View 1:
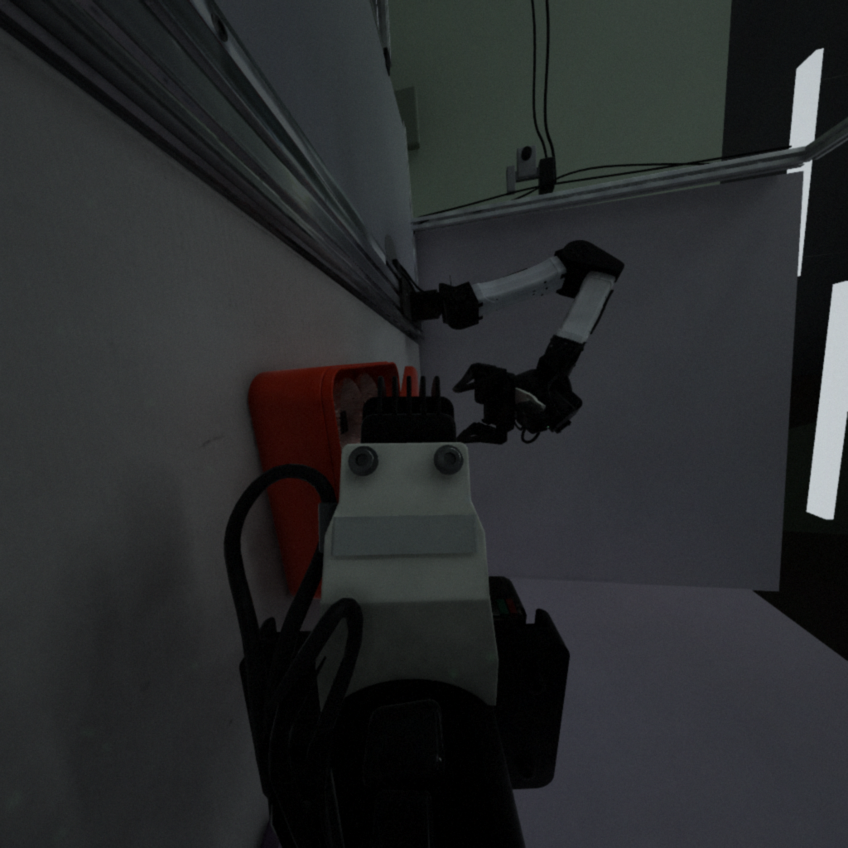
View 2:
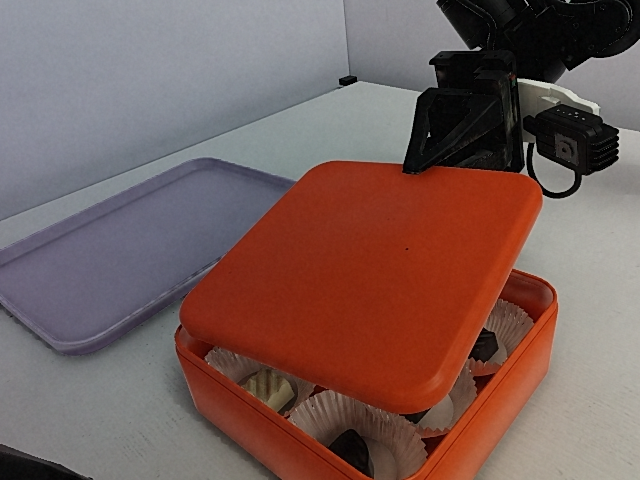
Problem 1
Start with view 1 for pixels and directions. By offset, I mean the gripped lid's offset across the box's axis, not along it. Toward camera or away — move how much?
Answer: 12.4 mm away from the camera.
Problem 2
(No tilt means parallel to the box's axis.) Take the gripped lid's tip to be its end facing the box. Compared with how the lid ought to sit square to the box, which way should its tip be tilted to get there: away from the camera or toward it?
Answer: Away from the camera
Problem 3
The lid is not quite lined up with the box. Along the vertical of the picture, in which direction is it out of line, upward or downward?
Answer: Downward
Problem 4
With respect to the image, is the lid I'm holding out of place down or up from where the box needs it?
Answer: down
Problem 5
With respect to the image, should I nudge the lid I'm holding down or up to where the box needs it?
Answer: up
